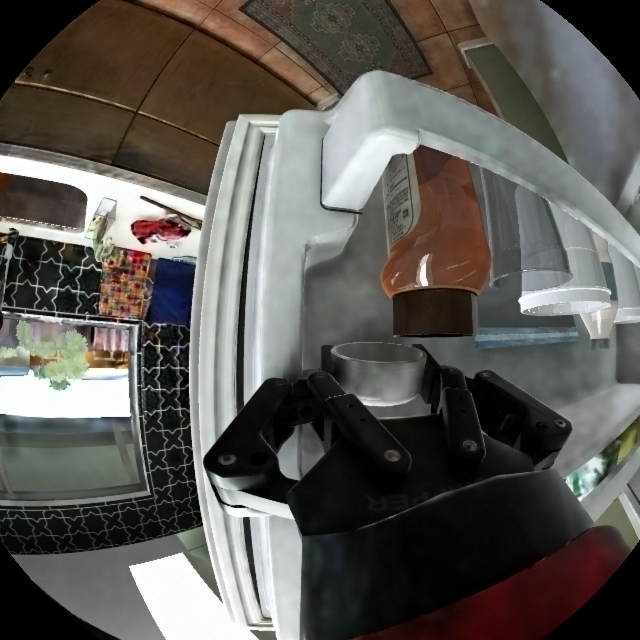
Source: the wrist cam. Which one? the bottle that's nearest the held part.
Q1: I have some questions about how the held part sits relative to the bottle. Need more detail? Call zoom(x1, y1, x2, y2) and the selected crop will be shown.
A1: zoom(260, 220, 590, 550)
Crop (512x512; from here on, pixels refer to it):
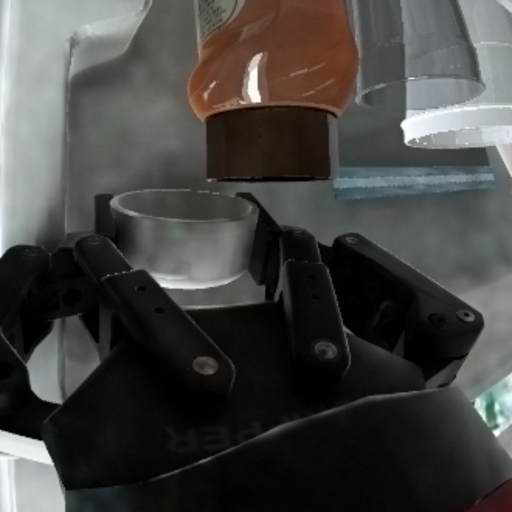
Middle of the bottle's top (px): (271, 180)
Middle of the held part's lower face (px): (184, 202)
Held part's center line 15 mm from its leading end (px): (181, 242)
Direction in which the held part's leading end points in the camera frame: [0.02, -0.99, -0.10]
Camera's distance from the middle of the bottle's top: 14.9 cm
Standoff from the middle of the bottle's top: 7.9 mm
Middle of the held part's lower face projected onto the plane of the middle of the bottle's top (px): (184, 180)
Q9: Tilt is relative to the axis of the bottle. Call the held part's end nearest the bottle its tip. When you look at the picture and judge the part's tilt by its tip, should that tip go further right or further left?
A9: The tip should go further left.
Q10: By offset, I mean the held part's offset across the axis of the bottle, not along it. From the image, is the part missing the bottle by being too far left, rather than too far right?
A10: Yes
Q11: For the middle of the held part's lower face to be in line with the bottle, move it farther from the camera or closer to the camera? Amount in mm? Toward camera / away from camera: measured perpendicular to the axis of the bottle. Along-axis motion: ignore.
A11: Can't tell exactly from this view: somewhere between 7.0 mm closer and 14.0 mm farther. I'd look again from closer, or from another side.
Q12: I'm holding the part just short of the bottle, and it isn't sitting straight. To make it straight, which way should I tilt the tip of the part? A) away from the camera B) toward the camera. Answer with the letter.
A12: A
